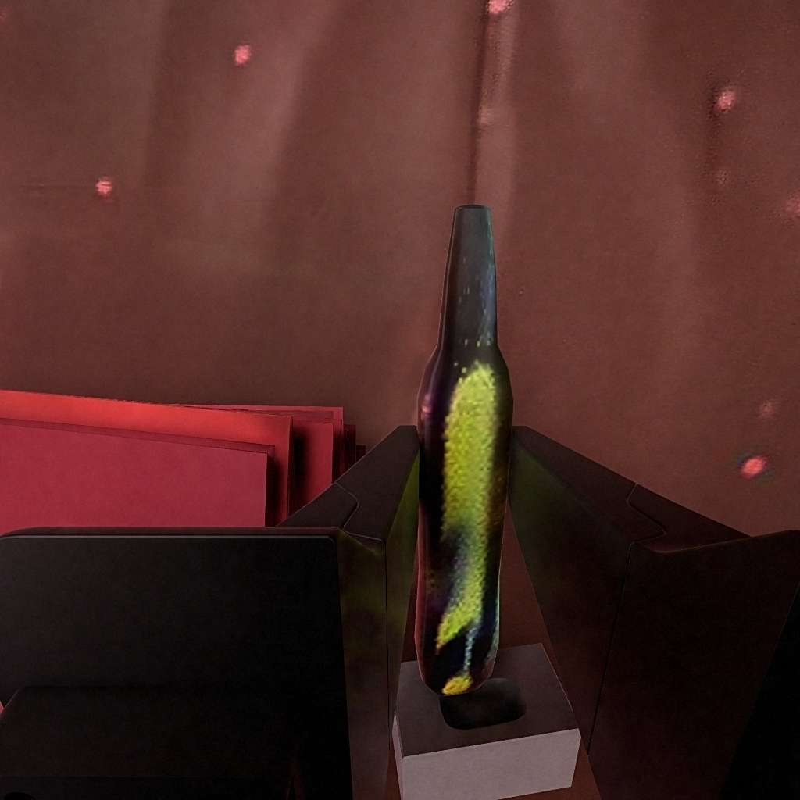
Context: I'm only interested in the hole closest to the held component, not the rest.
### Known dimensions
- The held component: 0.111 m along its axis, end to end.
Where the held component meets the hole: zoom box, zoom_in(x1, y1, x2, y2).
zoom_in(290, 450, 640, 800)
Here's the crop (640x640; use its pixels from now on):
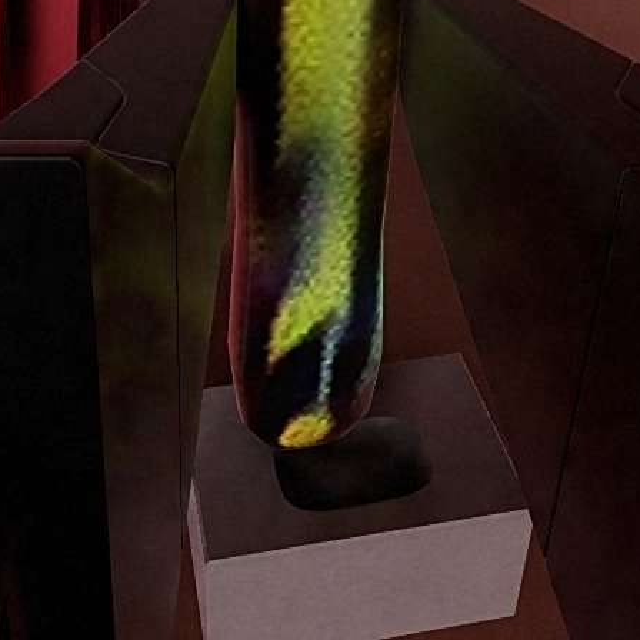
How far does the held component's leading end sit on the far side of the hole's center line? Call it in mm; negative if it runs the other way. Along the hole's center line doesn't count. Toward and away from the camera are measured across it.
0
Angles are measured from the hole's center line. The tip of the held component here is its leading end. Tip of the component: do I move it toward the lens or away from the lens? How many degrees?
Away from the lens, 3.8°
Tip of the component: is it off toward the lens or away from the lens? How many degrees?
Toward the lens, 3.8°
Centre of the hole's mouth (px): (352, 461)
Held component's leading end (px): (300, 434)
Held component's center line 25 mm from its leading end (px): (307, 287)
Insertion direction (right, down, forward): [0.02, 0.91, 0.42]
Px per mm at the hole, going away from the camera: 6.9
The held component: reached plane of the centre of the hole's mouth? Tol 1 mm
No
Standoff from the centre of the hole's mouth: 4 mm
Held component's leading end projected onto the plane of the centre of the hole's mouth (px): (300, 452)
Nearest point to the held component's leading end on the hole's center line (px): (353, 443)
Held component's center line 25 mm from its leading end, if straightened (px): (306, 296)
